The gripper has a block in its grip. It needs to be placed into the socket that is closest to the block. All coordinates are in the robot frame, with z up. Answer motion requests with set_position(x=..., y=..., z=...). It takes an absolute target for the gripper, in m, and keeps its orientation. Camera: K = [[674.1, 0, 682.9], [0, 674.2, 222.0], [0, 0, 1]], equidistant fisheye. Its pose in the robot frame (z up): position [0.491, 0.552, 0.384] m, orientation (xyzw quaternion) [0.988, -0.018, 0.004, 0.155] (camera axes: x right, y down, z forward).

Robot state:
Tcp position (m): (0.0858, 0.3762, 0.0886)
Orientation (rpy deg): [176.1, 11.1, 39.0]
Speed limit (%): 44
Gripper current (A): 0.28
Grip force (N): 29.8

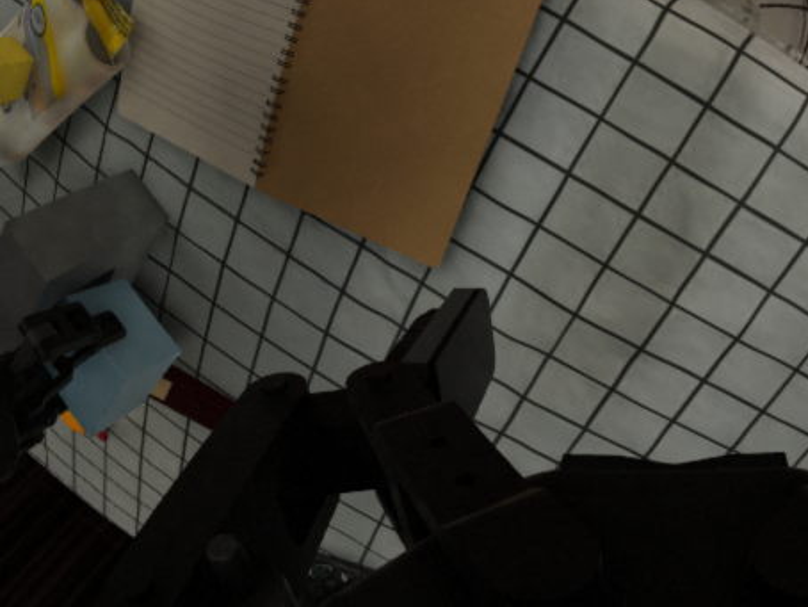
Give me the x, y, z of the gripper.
(0.0858, 0.3762, 0.0886)

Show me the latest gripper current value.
0.28 A
